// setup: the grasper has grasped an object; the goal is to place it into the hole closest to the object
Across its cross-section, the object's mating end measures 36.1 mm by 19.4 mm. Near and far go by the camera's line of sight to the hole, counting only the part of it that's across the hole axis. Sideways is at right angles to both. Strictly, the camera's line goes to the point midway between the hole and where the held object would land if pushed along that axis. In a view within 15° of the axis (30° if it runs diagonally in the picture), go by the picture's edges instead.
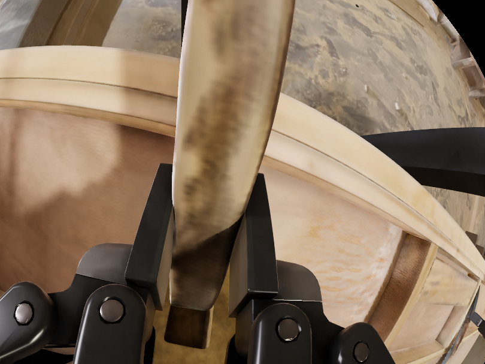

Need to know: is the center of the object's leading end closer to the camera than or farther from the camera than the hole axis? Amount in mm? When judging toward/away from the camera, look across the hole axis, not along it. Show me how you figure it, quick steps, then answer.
Leading end at (196,274), hole at (192,309)
Gap along the axis ≈ 12.4 mm
Pushed straight in, it lands at (189,287)
Its miss has a component of 18.1 px farther from the camera
Scale that way ≈ 1.74 px/mm
Offset = 18.1 / 1.74 = 10.4 mm
Answer: 10.4 mm farther
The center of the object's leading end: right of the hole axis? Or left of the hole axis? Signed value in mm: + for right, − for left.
-6.5
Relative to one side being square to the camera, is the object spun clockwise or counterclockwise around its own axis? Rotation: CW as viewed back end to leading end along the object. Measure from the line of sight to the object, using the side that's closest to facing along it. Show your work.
Across its leading end, its midline runs from (175,271) to (216,278)
Square to the camera, that would run from (175,270) to (216,278)
So it's rolled about 2° counterclockwise
Answer: counterclockwise
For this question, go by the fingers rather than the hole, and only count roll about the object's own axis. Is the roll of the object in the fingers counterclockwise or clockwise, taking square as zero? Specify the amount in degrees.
3° clockwise
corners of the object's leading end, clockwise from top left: (182,243), (219,249), (213,312), (168,305)
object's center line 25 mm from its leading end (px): (203,238)
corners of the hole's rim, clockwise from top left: (177,272), (216,281), (209,350), (162,341)
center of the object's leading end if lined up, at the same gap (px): (199,298)
